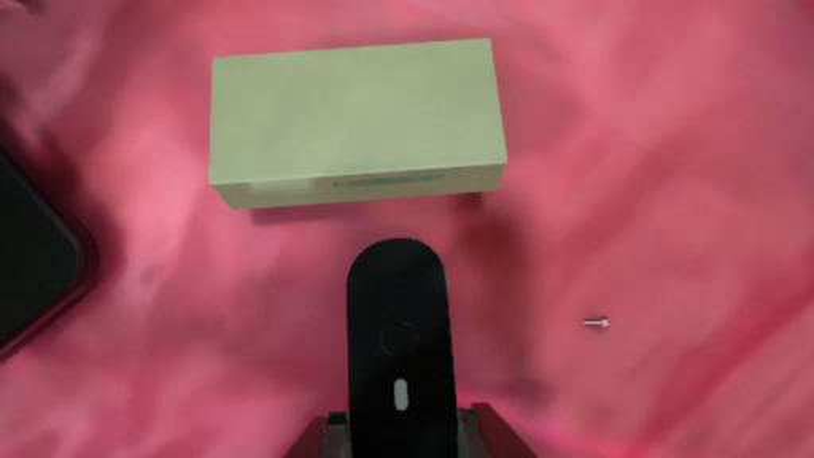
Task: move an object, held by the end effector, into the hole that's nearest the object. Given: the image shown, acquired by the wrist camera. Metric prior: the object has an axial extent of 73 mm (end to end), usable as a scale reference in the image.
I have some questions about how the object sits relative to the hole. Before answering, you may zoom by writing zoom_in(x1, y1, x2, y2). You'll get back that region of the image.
zoom_in(200, 78, 580, 458)
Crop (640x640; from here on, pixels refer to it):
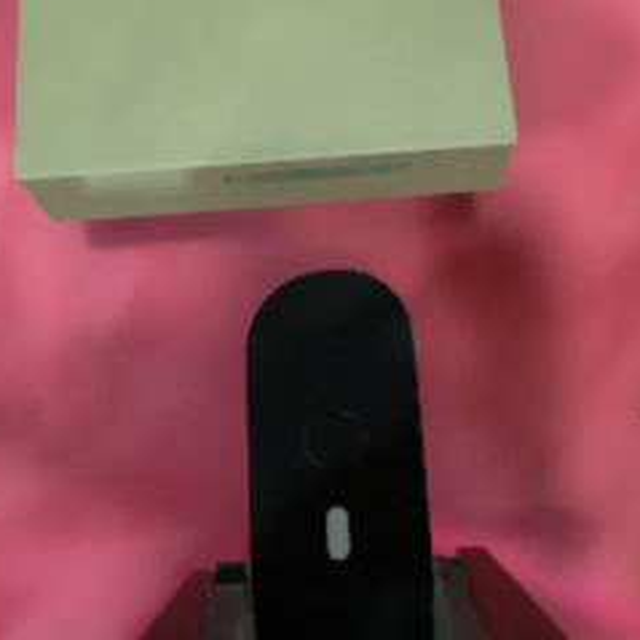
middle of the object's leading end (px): [325, 271]
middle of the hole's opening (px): [317, 173]
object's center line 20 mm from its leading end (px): [335, 463]
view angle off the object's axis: 70 degrees
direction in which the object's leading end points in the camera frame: [-0.06, -0.93, 0.35]
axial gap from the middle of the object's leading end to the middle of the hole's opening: 9 mm
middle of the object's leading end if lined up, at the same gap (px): [323, 256]
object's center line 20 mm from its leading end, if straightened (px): [339, 464]
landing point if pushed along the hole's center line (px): [319, 192]
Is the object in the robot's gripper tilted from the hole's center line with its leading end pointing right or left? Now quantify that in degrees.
1 degree right
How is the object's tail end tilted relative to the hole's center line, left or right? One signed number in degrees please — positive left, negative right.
1
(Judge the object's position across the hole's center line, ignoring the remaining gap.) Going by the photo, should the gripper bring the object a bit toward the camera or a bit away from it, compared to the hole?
A bit toward the camera, 5 mm.
